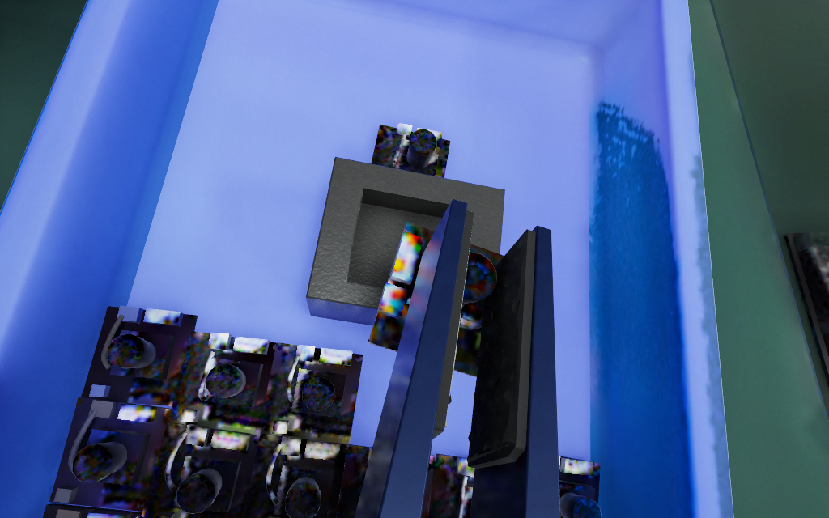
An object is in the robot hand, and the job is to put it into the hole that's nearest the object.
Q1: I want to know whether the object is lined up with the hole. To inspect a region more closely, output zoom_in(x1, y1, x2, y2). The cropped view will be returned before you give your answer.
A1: zoom_in(270, 58, 730, 518)
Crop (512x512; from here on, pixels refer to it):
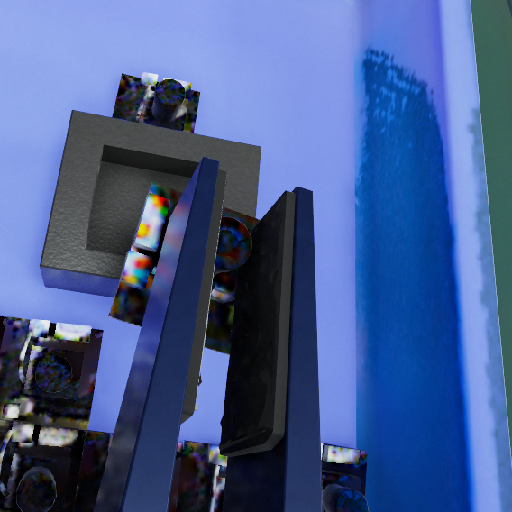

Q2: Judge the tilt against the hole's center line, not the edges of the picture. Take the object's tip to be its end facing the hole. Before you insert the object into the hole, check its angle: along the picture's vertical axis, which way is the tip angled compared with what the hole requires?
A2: Up

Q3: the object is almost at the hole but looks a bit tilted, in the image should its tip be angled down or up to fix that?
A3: its tip should be angled down.

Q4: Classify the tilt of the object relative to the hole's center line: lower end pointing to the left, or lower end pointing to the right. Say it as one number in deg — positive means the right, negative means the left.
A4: -2

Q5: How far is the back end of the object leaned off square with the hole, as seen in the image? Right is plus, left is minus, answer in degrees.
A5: 2°

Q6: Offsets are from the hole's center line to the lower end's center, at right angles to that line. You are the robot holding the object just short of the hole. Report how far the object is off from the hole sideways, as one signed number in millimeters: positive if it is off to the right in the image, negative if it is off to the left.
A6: +7.5 mm

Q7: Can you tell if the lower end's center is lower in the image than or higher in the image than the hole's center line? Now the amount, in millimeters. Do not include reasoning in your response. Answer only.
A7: 32.7 mm lower

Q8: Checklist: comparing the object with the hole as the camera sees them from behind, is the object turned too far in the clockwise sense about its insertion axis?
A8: Yes

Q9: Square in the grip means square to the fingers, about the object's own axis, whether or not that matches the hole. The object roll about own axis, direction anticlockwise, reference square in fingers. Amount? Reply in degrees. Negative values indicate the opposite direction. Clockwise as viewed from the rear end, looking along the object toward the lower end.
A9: -3

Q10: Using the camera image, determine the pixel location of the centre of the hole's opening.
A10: (148, 204)

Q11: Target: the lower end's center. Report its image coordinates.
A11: (195, 270)

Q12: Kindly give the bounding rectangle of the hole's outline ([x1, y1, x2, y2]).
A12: [82, 144, 209, 268]

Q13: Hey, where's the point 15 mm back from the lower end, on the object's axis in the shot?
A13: (211, 261)

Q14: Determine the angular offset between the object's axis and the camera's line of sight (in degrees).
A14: 17

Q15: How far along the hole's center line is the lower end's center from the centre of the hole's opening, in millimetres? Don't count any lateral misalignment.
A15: 41.3 mm

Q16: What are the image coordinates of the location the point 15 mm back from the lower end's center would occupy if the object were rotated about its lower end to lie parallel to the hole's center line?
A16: (209, 257)

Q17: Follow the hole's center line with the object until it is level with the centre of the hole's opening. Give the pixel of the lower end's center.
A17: (169, 295)

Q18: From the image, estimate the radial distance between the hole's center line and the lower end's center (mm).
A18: 33.5
